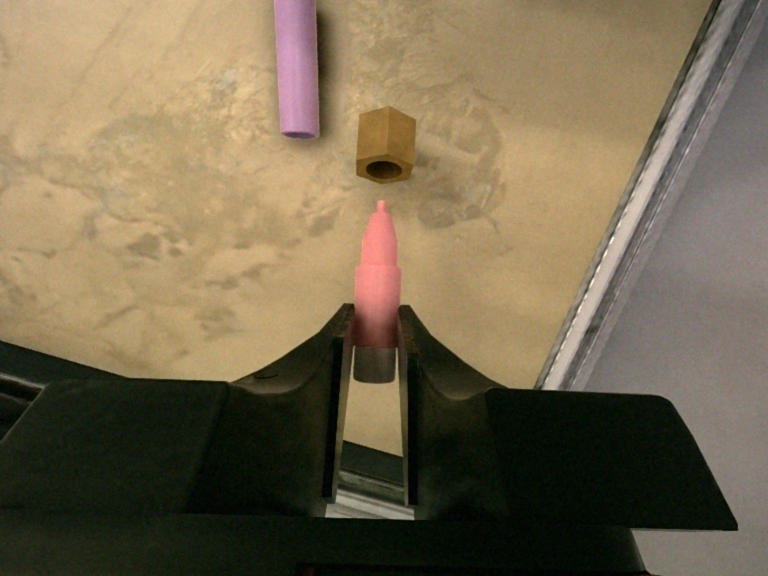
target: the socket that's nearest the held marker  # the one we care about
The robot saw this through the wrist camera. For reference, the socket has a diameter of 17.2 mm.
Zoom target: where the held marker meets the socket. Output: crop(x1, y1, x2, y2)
crop(280, 120, 500, 340)
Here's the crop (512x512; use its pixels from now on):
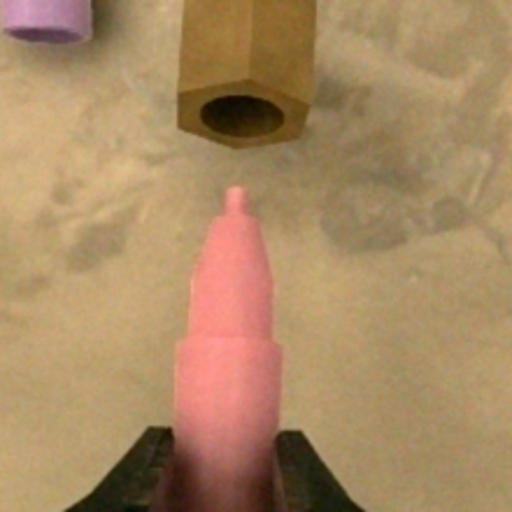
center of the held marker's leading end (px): (237, 186)
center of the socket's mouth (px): (242, 117)
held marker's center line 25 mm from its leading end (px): (231, 315)
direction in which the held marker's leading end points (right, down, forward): [0.04, -0.99, 0.11]
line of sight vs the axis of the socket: 62 degrees
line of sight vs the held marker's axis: 69 degrees
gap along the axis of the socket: 16.7 mm
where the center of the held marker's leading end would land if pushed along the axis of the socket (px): (242, 105)
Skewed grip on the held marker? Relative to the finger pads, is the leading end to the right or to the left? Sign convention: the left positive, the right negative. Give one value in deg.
-1
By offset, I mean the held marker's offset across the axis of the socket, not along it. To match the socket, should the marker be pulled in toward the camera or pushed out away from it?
Pushed out
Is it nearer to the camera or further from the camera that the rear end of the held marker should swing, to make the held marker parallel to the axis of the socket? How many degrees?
nearer, 2 degrees
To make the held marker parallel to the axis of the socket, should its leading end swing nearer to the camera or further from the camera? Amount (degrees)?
further, 2 degrees
